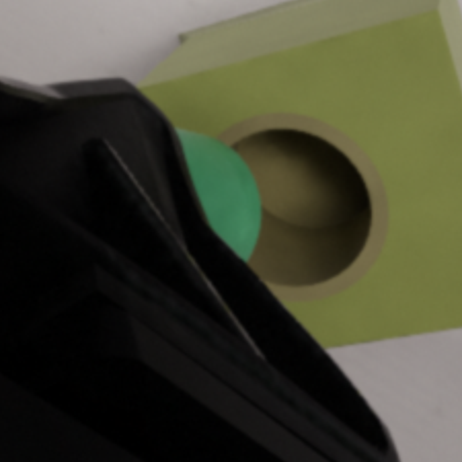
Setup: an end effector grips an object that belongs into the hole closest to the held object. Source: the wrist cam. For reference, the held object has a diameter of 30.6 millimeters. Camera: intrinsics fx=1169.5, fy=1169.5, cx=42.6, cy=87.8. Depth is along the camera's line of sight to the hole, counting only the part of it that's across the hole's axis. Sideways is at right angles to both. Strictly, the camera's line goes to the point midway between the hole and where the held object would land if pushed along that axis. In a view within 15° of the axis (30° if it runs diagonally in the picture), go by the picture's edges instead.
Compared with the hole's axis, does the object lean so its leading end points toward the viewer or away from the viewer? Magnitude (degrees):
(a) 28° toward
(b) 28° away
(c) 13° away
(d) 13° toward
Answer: c

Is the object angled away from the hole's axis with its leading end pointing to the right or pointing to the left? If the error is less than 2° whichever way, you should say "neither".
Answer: right

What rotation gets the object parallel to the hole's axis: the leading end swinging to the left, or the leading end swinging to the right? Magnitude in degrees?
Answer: left, 22°

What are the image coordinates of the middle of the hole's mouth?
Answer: (286, 208)

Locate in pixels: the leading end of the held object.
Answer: (191, 213)

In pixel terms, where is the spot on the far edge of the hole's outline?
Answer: (248, 273)

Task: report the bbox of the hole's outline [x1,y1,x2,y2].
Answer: [205, 128, 371, 286]

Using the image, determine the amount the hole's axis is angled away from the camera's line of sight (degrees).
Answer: 22°

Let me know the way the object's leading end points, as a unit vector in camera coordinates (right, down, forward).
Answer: [0.56, 0.14, 0.82]

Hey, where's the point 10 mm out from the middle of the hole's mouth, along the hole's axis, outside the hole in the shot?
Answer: (278, 226)

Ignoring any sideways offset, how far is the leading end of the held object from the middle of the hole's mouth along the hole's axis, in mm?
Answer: 13.9 mm

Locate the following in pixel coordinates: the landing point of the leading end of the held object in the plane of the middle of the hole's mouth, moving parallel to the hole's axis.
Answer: (207, 189)

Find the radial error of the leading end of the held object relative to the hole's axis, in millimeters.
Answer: 16.2 mm
